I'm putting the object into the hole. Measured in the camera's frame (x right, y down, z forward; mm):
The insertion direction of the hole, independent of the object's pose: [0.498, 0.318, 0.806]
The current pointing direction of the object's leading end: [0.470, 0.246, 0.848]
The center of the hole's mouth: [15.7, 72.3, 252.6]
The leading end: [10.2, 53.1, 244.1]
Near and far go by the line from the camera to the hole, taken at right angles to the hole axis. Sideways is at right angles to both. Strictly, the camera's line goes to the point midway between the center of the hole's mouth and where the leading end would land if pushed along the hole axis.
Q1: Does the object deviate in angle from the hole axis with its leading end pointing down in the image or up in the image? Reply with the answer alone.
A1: up

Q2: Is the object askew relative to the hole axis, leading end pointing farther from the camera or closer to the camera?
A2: farther

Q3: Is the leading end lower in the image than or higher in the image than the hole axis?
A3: higher

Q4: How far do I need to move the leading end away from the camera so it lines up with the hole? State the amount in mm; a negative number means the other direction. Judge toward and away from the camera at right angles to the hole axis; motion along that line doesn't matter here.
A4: -1
